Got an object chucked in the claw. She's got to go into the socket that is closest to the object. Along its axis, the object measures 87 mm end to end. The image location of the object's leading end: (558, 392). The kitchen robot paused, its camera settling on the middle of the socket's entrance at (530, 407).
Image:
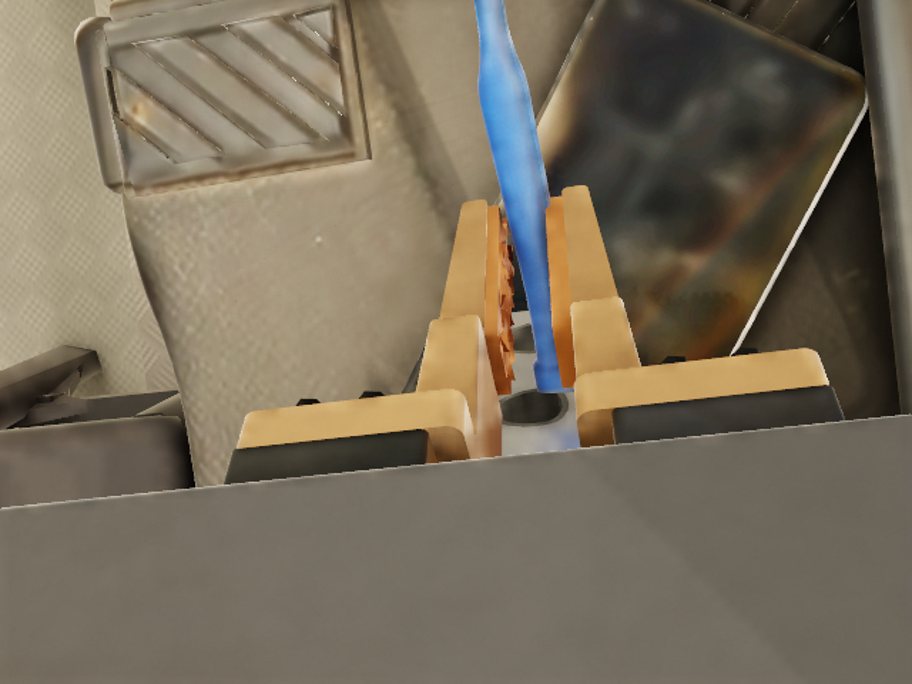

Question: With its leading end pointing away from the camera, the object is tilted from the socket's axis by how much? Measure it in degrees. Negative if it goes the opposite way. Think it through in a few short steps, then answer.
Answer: If it were straight, the object would be seen about 49° from end-on
It's seen about 44° from end-on
Its back end leans 49 - 44 = 5° toward the camera, so its leading end points away from the camera
=> 5

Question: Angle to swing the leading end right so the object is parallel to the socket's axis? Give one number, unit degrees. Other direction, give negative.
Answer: -1

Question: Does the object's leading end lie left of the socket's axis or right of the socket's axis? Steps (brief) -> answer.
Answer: Leading end at (558, 392), socket at (530, 407)
Gap along the axis ≈ 4.8 mm
Pushed straight in, it lands at (561, 410)
Its miss has a component of 29.9 px right
Scale that way ≈ 4.96 px/mm
Offset = 29.9 / 4.96 = 6.0 mm
=> right

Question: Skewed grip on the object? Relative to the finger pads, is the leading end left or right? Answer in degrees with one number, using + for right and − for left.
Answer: 0

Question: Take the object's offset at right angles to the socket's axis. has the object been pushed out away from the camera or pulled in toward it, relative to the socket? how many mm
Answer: pulled in toward the camera, 2.5 mm

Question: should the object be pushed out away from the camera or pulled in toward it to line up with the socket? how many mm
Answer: pushed out away from the camera, 2.5 mm

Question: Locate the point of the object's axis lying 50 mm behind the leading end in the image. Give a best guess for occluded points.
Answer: (519, 182)

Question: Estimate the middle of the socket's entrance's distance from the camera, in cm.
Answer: 19.9 cm

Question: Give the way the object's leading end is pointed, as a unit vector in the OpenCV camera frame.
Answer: [0.20, 0.72, 0.66]

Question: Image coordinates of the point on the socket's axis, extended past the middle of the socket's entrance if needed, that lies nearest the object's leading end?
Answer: (527, 389)

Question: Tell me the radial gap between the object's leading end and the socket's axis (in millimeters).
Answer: 6.5 mm

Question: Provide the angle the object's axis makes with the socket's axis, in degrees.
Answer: 5 degrees
